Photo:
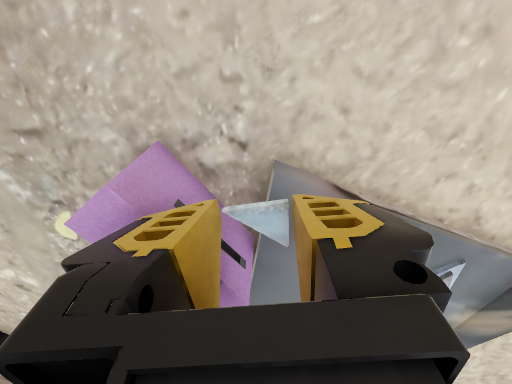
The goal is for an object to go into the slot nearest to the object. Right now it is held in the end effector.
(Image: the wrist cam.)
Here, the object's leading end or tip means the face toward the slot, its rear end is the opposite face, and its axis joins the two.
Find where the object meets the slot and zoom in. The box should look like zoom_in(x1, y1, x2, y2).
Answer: zoom_in(150, 150, 350, 350)
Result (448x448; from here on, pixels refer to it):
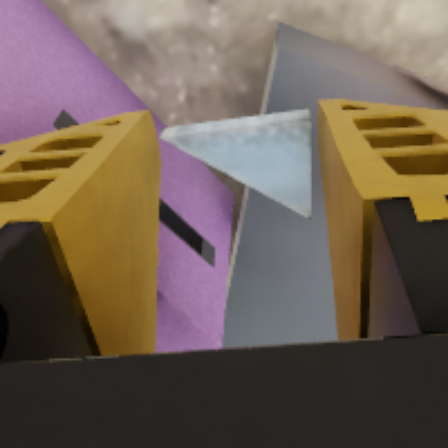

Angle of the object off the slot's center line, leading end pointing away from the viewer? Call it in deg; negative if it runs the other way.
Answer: 10.1

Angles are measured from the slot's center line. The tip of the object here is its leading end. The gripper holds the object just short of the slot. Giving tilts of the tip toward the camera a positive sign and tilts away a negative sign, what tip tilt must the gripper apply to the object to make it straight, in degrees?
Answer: +10.1°

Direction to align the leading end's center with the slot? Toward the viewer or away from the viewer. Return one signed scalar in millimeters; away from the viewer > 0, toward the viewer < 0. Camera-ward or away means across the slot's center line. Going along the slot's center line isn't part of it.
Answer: -1

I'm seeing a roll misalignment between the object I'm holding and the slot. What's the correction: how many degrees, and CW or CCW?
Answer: 6.8° CW

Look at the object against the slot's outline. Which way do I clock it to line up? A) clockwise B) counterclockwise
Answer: A

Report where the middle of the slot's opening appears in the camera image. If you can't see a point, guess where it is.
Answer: x=142, y=193

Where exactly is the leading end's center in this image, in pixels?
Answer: x=239, y=176

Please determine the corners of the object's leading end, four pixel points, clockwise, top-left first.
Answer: x=161, y=128, x=309, y=209, x=310, y=220, x=159, y=139

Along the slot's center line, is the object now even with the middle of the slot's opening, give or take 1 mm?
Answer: no

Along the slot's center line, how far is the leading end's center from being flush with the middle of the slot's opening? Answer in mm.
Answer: 25 mm

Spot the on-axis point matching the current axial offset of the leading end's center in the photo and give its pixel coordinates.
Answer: x=218, y=144

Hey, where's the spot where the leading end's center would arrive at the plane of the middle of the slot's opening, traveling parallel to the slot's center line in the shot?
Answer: x=161, y=223
